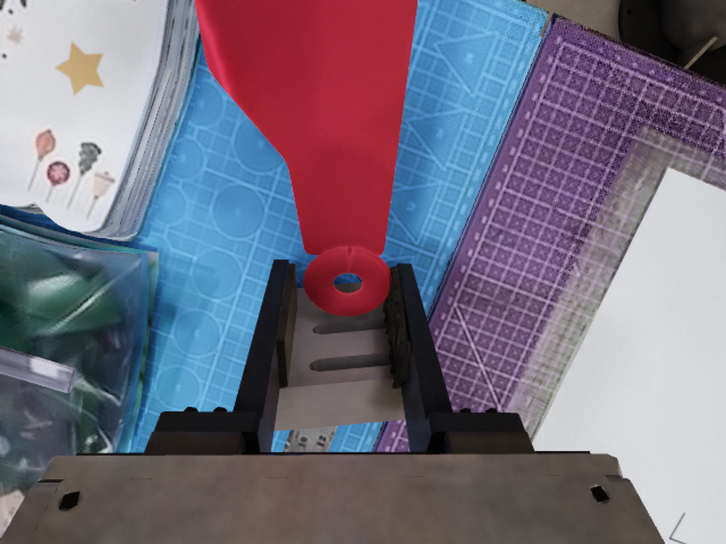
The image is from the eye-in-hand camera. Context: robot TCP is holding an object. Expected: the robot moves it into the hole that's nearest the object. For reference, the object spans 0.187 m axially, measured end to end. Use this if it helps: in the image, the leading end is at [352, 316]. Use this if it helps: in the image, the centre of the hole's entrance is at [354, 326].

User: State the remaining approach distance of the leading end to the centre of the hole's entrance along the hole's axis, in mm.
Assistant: 6.5 mm
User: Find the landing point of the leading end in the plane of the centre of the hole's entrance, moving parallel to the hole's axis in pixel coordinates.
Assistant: [354, 326]
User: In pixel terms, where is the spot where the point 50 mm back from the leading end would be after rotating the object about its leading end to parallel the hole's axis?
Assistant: [340, 222]
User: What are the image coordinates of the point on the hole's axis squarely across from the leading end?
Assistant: [353, 315]
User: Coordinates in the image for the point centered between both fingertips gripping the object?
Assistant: [342, 287]
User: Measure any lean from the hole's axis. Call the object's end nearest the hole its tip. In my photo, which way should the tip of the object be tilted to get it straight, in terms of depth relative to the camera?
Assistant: Away from the camera
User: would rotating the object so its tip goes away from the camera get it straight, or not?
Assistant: yes
